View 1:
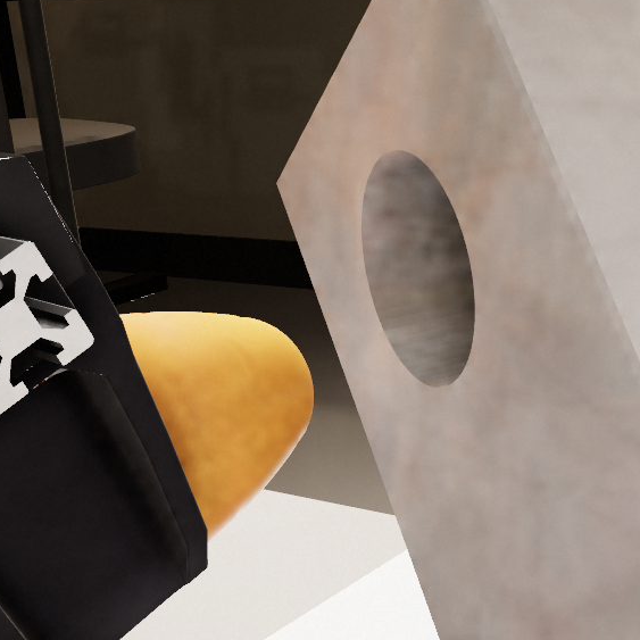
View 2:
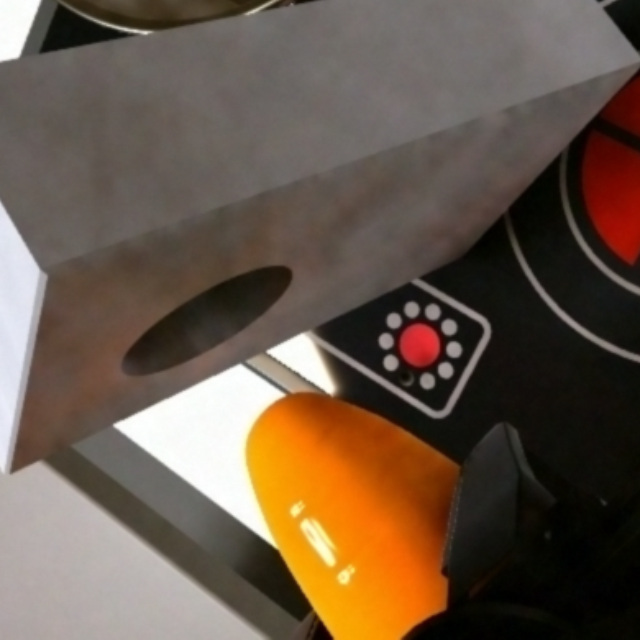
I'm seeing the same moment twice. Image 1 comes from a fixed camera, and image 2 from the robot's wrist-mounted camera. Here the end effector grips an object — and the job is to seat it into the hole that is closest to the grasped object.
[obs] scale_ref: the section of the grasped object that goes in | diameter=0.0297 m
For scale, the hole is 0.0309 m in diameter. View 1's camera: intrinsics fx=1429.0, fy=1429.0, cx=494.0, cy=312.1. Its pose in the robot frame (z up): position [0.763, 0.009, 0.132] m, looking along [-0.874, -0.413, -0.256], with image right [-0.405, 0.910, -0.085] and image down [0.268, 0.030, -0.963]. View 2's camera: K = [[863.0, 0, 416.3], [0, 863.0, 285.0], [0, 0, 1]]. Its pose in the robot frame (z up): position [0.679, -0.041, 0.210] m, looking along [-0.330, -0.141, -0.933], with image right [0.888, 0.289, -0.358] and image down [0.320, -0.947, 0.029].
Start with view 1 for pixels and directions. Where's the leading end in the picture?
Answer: [297, 367]

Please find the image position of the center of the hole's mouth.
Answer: [414, 269]

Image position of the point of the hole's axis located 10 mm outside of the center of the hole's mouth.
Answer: [343, 284]

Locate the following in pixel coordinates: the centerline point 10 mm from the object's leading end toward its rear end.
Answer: [231, 396]

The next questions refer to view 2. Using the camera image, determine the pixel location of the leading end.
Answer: [265, 410]

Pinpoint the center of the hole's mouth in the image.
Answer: [210, 322]

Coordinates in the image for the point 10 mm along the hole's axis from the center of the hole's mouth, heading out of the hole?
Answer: [242, 373]

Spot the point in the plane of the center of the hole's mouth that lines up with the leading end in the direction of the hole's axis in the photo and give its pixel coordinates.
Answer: [221, 339]

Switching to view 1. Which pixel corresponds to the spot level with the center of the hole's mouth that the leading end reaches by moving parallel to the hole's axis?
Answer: [399, 343]

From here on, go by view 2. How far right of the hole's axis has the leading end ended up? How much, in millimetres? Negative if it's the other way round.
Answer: 0.0

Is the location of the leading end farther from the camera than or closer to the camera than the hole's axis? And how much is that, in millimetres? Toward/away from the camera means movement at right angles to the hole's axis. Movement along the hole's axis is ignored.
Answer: 13.1 mm farther

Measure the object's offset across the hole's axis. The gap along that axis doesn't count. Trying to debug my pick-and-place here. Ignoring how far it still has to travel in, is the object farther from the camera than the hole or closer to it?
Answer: Farther

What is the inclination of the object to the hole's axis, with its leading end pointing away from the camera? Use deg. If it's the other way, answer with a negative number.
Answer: -1

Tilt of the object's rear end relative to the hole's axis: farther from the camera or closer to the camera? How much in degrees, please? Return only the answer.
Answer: 1° farther

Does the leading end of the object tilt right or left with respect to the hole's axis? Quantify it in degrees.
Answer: 12° left

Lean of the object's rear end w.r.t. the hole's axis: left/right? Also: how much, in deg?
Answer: 12° right

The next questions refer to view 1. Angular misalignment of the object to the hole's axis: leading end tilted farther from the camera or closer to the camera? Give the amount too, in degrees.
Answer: 8° farther

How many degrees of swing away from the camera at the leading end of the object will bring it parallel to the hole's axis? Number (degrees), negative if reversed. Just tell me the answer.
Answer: -8

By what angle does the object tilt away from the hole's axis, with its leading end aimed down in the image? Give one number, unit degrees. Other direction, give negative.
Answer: -9

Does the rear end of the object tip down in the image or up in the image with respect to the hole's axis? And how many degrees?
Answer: 9° down

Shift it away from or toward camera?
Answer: Toward

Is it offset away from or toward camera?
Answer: Away
